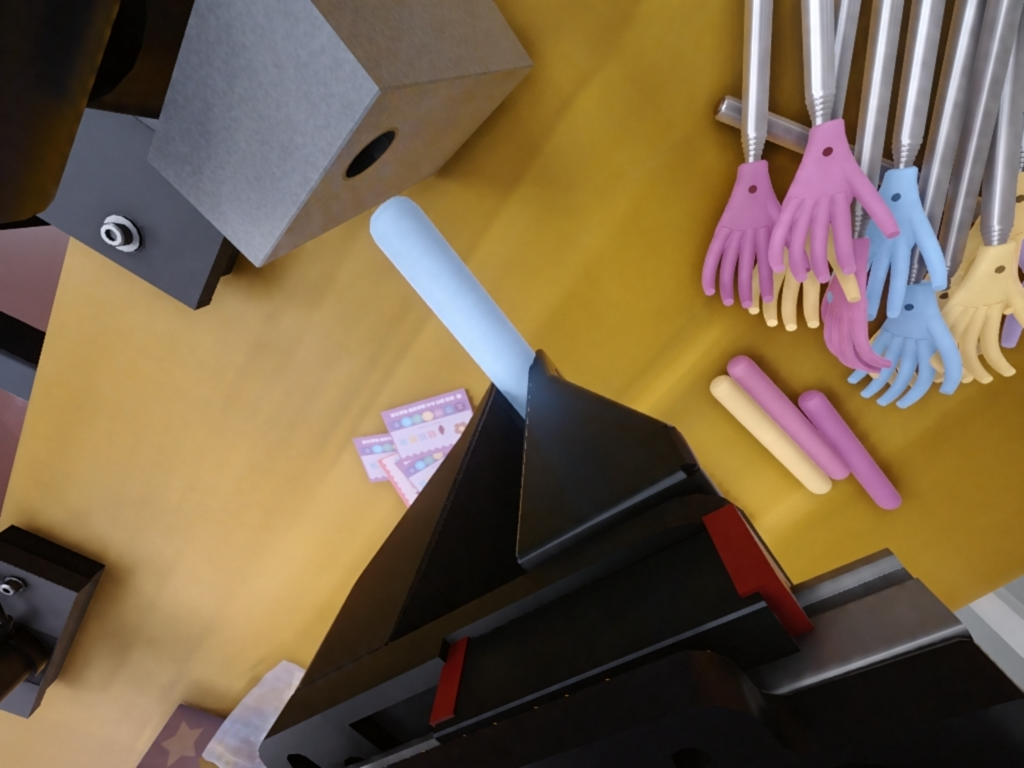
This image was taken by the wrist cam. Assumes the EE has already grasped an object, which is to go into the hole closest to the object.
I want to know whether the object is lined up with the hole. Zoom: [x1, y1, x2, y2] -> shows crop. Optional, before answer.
[170, 40, 510, 380]
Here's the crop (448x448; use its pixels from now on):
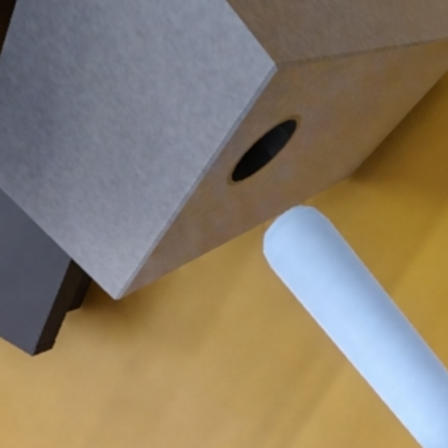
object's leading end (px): (280, 218)
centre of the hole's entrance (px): (264, 151)
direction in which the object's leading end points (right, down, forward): [-0.62, -0.74, -0.26]
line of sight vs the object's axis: 78°
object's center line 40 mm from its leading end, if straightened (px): (423, 386)
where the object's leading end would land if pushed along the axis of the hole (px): (229, 160)
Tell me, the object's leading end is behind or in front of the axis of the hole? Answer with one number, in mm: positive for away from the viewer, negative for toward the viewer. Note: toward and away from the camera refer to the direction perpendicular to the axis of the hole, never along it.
-10.6
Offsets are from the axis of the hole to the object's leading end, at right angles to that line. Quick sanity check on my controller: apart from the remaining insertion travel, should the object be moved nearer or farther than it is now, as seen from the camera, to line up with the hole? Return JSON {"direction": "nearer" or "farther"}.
{"direction": "farther"}
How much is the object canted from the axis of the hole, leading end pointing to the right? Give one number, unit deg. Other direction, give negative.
1
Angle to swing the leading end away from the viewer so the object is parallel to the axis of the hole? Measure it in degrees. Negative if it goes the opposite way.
-3
